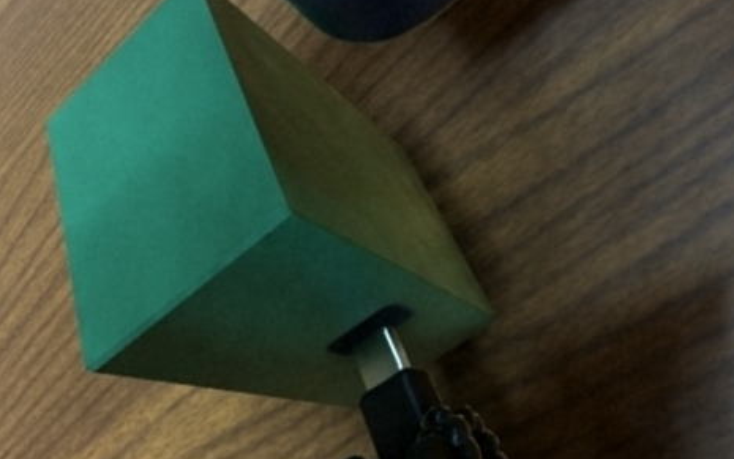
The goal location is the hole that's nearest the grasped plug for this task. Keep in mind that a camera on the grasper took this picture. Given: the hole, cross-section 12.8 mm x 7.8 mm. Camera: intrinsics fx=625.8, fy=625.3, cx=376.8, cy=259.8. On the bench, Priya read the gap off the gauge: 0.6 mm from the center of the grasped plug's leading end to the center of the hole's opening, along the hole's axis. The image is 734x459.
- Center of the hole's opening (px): x=370, y=330
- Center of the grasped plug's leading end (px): x=371, y=335
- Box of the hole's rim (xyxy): [323, 302, 415, 356]
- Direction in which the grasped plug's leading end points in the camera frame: [-0.37, -0.83, 0.42]
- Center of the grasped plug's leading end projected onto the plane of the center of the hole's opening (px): x=369, y=332
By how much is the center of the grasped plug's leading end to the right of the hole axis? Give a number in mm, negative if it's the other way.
0
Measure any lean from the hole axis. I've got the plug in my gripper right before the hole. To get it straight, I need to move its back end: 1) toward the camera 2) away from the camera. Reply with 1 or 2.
1
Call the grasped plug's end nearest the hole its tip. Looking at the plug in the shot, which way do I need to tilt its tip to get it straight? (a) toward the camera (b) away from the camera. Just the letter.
b
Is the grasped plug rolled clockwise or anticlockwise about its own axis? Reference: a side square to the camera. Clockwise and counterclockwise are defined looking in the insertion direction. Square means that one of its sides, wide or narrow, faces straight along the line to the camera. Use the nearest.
Anticlockwise
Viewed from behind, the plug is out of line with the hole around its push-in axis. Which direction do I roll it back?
Clockwise
